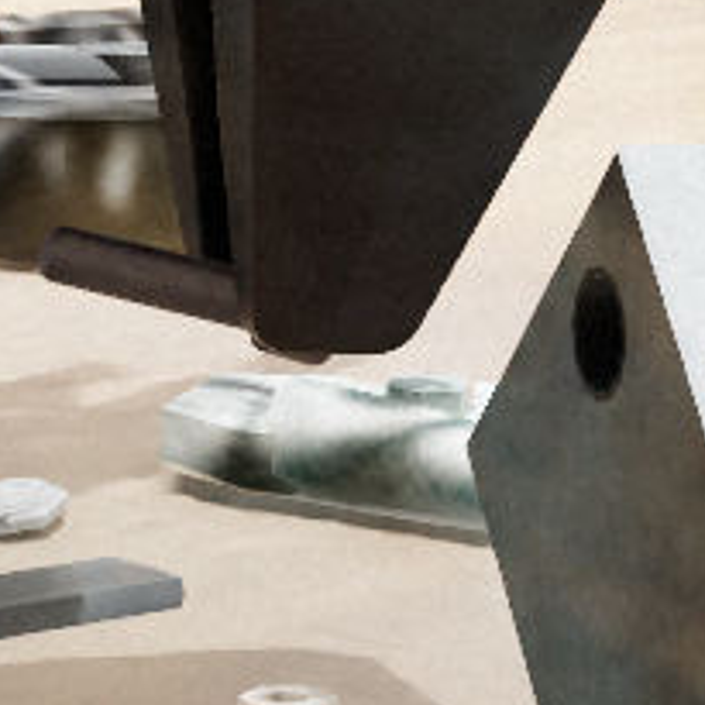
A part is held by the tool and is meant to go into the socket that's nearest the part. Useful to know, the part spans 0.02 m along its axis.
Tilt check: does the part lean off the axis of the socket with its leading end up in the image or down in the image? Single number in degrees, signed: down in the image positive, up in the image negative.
15
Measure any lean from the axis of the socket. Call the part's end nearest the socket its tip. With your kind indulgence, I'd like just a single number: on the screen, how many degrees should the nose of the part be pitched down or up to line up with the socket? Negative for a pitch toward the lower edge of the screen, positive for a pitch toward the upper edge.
+15°
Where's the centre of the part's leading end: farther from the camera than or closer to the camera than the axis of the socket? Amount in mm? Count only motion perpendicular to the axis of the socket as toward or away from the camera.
1 mm closer
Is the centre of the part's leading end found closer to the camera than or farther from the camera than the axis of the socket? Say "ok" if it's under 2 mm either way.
ok
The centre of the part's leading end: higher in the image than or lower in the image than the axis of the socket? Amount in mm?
2 mm higher
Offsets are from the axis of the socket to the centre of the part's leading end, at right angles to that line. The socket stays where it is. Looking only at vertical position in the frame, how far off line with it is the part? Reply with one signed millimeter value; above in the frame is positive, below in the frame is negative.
+2 mm
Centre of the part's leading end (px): [331, 320]
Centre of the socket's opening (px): [598, 334]
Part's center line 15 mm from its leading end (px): [120, 270]
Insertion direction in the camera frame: [0.93, 0.00, 0.37]
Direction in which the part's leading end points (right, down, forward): [0.91, 0.25, 0.34]
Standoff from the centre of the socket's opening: 20 mm
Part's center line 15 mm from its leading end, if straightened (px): [115, 328]
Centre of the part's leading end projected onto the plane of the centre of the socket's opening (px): [602, 311]
